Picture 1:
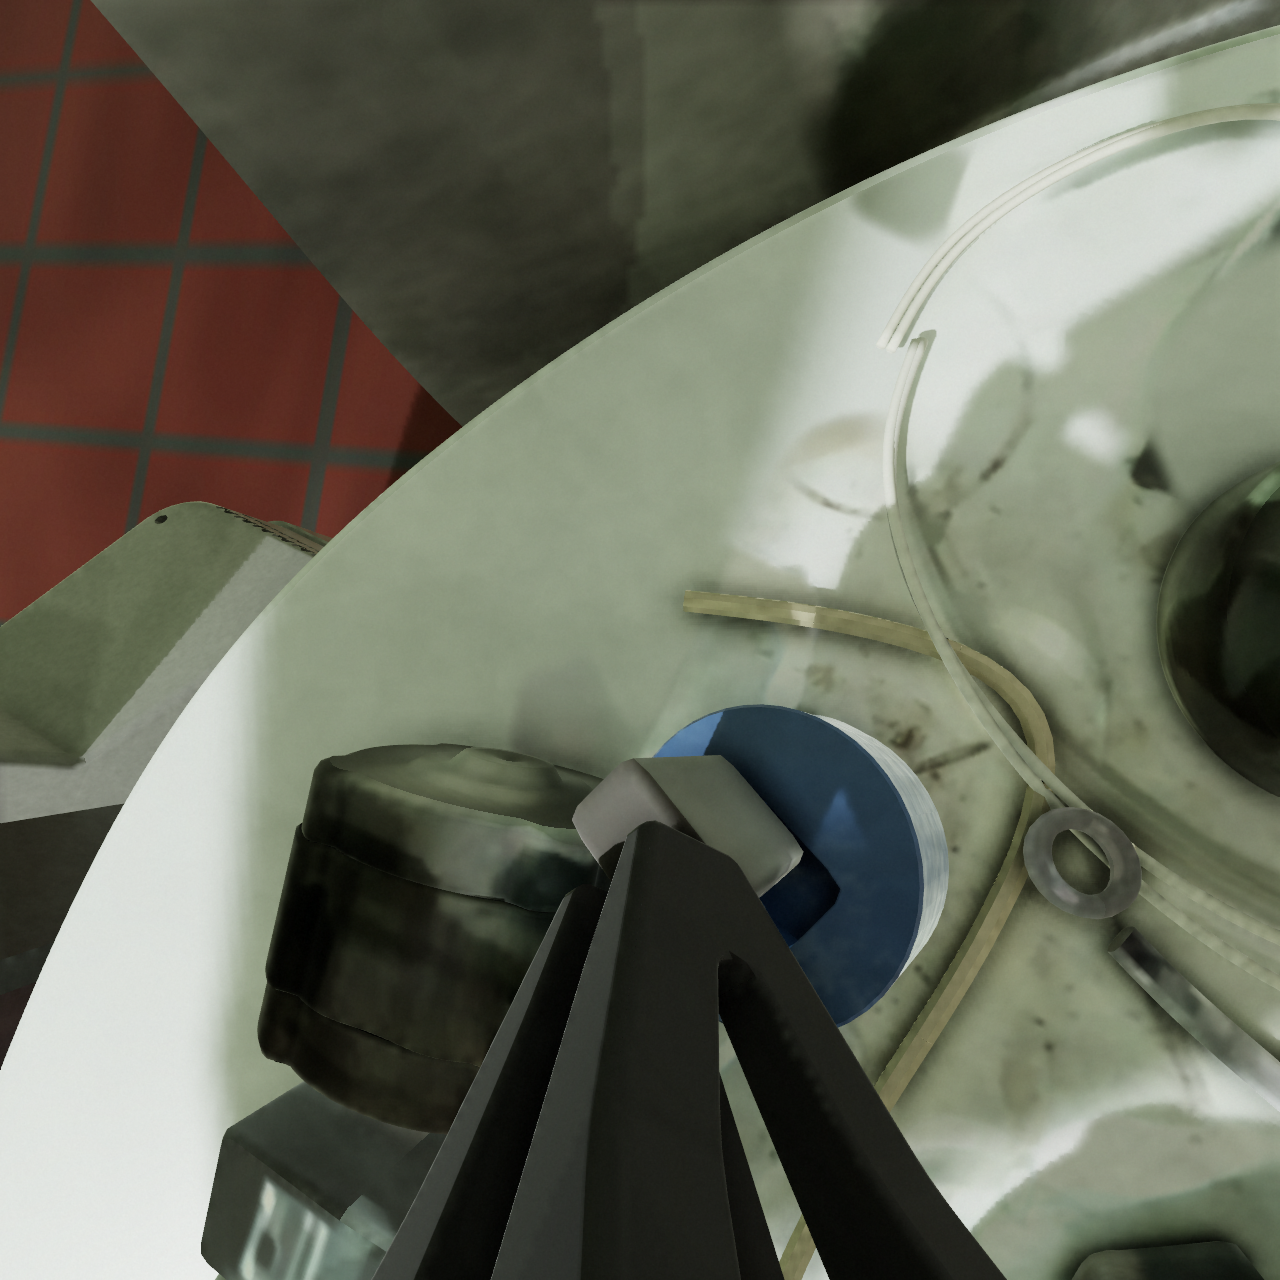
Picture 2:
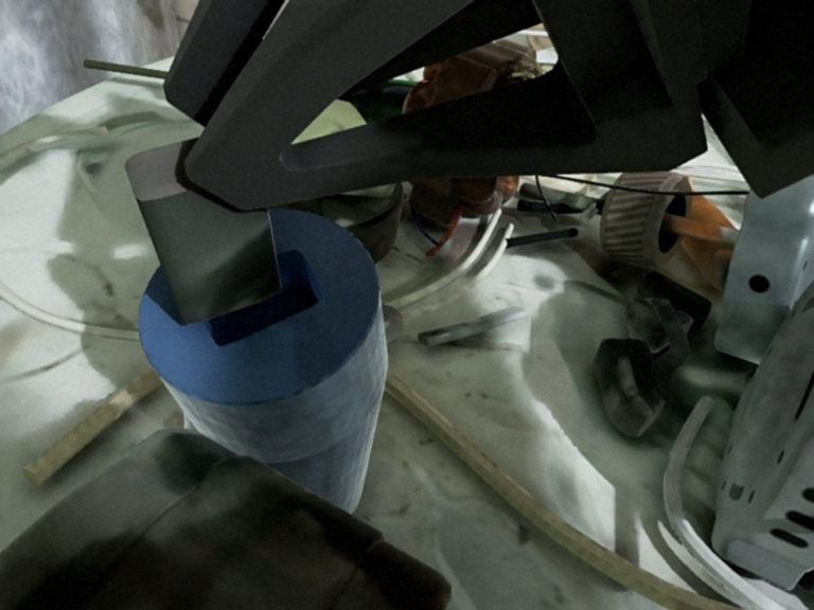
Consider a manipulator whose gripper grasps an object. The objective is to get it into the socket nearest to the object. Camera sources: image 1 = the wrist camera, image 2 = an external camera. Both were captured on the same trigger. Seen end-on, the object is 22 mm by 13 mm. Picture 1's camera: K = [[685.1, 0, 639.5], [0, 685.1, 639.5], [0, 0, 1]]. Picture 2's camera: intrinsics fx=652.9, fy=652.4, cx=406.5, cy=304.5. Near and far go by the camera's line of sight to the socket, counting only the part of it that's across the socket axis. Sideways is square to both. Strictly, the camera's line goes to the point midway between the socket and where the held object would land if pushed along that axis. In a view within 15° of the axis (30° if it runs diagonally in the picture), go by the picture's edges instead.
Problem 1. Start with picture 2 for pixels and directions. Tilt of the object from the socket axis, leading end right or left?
Left
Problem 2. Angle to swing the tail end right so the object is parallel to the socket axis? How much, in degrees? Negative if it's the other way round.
-6
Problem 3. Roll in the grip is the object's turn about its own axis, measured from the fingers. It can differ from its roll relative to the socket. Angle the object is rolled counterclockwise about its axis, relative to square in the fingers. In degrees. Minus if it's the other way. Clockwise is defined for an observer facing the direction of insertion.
10
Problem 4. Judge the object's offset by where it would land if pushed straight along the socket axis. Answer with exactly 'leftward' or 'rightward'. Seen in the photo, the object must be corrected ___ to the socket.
rightward
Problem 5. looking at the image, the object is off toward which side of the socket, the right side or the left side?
the left side
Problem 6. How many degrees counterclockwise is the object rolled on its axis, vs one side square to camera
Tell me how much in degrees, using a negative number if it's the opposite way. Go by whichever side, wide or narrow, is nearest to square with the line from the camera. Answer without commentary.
5
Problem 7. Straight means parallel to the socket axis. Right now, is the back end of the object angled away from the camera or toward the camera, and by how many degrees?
Away from the camera, 2 degrees
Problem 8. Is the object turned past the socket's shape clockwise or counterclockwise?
clockwise
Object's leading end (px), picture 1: (737, 824)
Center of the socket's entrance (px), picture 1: (753, 862)
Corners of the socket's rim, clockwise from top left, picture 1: (735, 768), (847, 891), (773, 964), (671, 837)
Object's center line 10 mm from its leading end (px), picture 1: (717, 831)
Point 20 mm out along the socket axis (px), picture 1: (702, 874)
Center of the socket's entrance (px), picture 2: (259, 295)
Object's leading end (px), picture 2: (227, 292)
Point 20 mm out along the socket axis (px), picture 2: (236, 235)
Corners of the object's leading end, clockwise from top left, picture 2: (170, 287), (266, 257), (285, 297), (185, 330)
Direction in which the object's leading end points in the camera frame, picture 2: [-0.04, 0.63, 0.78]
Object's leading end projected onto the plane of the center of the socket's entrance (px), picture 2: (230, 297)
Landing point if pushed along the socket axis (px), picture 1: (741, 824)
